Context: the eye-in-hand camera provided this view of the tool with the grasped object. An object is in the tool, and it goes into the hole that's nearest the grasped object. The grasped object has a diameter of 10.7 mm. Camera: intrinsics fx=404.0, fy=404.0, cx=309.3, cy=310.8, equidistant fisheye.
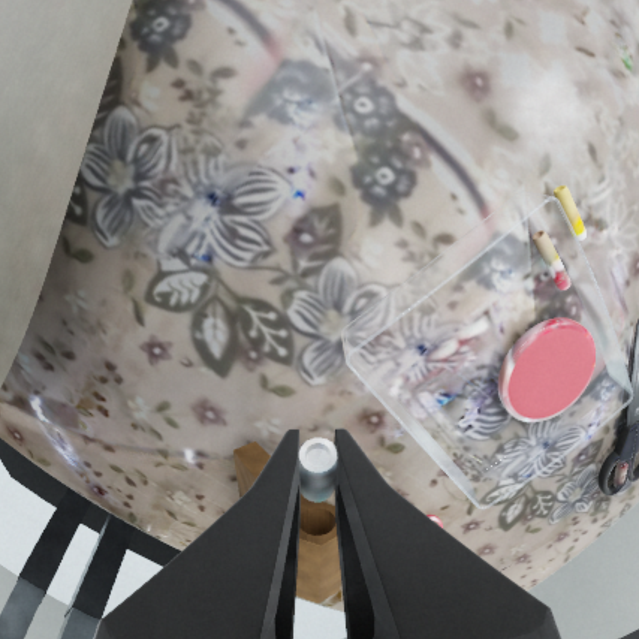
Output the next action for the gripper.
Swing the object's tail end 28° away from the camera, pivoting on its leading end. Then guide it straight in.

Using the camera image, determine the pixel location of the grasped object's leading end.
[316, 486]

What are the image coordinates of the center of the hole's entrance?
[316, 521]

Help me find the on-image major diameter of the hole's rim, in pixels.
37

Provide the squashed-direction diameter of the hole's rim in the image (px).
28

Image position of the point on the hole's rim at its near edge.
[316, 535]

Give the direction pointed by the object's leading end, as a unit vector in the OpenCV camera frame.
[0.01, 0.66, 0.75]

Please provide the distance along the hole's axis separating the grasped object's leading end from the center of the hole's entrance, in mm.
16.8

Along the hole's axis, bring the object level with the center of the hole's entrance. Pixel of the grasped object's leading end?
[316, 520]

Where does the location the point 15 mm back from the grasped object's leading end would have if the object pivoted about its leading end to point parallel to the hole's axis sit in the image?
[317, 450]
